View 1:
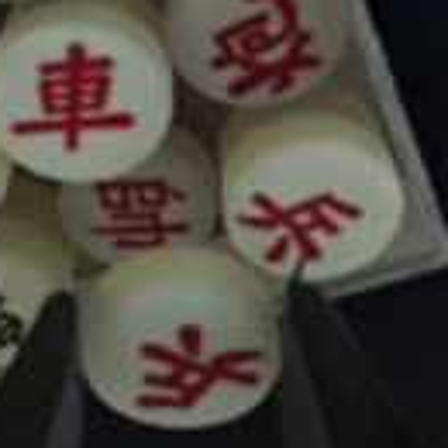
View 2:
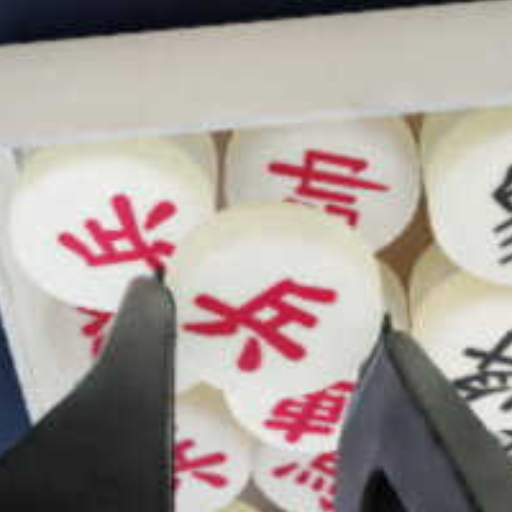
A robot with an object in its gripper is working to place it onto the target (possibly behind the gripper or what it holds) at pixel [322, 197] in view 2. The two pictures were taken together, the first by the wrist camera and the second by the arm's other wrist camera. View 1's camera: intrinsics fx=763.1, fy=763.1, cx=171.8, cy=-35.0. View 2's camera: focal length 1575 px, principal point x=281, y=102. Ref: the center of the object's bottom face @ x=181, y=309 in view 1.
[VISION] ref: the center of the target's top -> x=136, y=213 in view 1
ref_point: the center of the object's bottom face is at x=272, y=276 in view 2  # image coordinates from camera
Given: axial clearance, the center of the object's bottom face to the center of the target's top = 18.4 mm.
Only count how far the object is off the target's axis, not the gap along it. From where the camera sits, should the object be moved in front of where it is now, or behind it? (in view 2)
behind
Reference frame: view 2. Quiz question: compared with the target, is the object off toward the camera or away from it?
Toward it
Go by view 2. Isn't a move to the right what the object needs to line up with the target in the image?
Yes
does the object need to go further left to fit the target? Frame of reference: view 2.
no
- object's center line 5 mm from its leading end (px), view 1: x=180, y=340
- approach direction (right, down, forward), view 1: [0.01, -0.42, 0.91]
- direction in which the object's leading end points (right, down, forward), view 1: [0.02, -0.42, 0.91]
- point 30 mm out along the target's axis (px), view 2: x=328, y=356
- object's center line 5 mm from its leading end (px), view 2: x=272, y=304
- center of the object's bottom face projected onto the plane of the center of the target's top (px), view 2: x=272, y=183
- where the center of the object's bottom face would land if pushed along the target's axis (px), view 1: x=180, y=215
